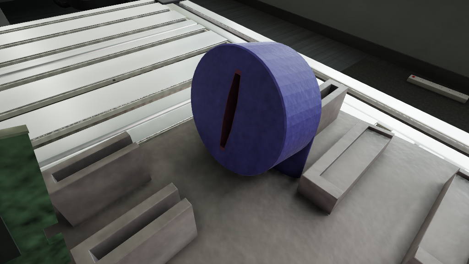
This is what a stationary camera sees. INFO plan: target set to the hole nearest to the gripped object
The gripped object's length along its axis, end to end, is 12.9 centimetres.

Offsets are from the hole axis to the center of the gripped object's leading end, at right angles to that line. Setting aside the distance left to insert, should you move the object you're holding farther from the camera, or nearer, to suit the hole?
Farther

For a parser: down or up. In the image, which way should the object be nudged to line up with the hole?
up
